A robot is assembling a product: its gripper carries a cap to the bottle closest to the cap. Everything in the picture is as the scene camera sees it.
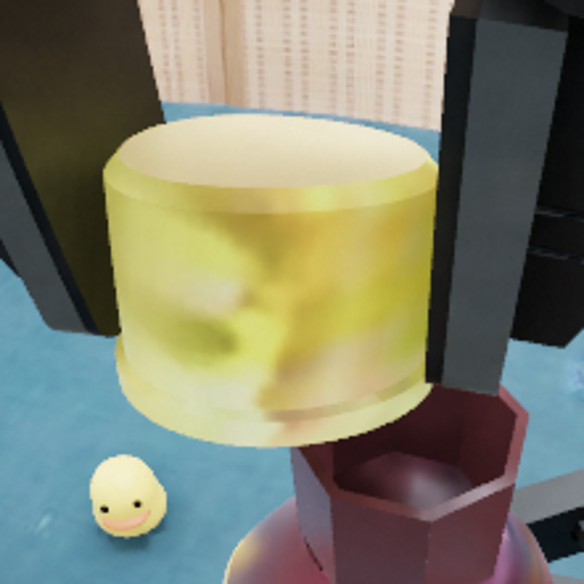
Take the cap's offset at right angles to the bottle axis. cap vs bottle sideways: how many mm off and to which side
14.5 mm, left

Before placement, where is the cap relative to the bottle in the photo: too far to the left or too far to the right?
It's too far to the left.

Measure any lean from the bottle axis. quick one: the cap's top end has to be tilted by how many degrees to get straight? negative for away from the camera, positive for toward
+11.9°

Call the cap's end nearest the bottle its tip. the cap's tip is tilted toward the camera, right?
yes

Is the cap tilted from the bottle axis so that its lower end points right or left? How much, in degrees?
Left, 3.2 deg

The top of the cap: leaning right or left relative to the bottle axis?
Right

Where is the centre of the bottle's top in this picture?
[411, 422]

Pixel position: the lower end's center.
[276, 359]

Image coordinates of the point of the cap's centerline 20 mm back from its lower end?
[276, 172]

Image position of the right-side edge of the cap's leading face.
[434, 363]

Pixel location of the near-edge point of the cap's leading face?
[266, 454]

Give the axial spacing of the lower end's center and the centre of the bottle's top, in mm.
9.2 mm

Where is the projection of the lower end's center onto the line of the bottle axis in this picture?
[415, 360]

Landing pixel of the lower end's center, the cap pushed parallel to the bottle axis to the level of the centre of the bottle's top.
[283, 421]
